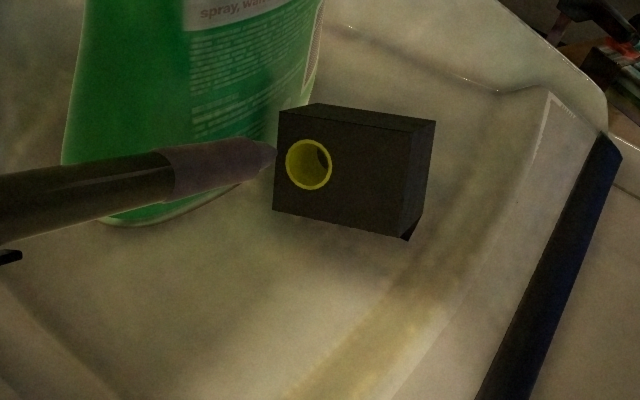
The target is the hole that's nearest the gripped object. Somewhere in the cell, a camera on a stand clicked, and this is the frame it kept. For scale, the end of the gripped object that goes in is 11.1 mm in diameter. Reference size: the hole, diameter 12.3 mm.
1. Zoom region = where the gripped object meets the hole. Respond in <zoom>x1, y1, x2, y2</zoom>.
<zoom>180, 50, 360, 230</zoom>
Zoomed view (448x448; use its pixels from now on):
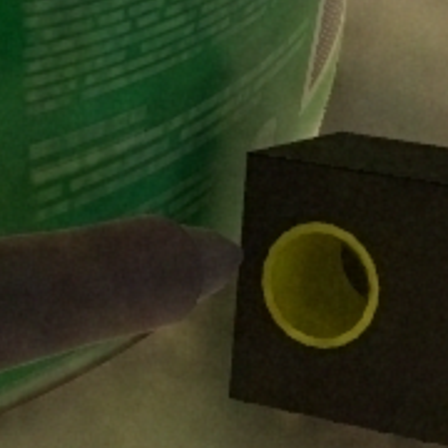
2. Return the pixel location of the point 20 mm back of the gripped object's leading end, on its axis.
(130, 276)
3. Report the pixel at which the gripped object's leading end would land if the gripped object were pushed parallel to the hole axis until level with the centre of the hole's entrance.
(289, 234)
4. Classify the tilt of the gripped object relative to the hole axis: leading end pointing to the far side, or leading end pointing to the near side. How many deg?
1 deg to the near side
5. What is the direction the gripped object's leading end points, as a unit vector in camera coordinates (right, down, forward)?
[0.42, -0.17, 0.89]
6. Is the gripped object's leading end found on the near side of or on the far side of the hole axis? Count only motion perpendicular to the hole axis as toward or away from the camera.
Far side
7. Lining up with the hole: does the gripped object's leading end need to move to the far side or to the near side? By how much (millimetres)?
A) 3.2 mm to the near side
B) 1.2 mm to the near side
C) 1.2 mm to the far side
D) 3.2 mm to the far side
B
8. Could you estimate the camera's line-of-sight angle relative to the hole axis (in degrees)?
26
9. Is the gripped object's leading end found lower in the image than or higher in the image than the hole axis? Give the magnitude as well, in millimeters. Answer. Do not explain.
6.6 mm higher
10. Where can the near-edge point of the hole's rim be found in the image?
(366, 268)
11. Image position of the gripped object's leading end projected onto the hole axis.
(264, 309)
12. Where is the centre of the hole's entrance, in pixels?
(319, 285)
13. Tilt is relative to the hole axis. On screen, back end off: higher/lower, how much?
Higher, 4°
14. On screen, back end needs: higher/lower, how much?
Lower, 4°
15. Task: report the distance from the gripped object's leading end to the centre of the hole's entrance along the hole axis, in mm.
14.3
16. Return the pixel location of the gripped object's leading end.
(232, 254)
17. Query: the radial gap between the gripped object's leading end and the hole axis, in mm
6.7
